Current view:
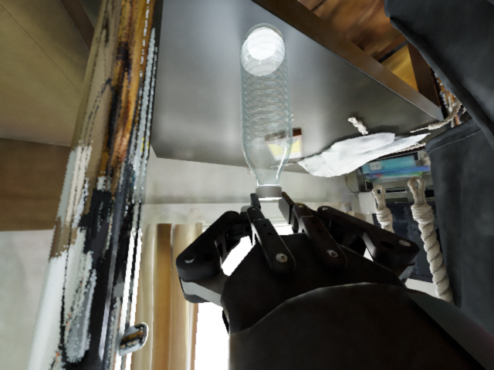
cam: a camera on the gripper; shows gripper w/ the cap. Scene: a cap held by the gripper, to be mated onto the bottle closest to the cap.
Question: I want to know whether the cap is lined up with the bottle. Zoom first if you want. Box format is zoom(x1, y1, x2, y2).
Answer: zoom(230, 140, 330, 240)
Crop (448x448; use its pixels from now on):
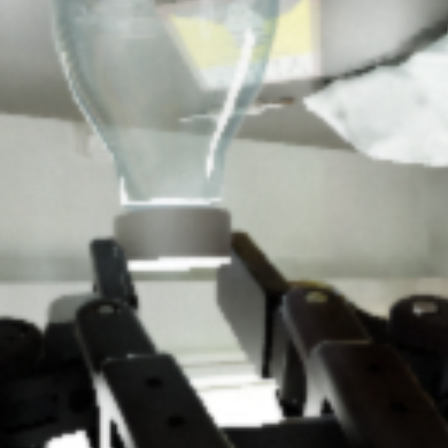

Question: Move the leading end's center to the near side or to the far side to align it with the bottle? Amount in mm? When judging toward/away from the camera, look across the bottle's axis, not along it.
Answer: Unclear from this view: probably between 19.0 mm to the near side and 4.0 mm to the far side. I'd look again from closer, or from another side.

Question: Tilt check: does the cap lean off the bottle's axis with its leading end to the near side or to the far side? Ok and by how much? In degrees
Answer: far side, 1°
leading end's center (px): (170, 216)
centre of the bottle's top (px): (171, 204)
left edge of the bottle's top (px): (121, 207)
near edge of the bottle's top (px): (171, 196)
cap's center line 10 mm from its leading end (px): (173, 256)
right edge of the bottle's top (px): (222, 202)
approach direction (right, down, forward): [-0.03, -0.99, 0.17]
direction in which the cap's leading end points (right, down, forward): [-0.03, -0.98, 0.18]
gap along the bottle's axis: 2.8 mm
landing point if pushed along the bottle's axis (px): (170, 205)
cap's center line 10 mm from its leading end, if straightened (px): (172, 256)
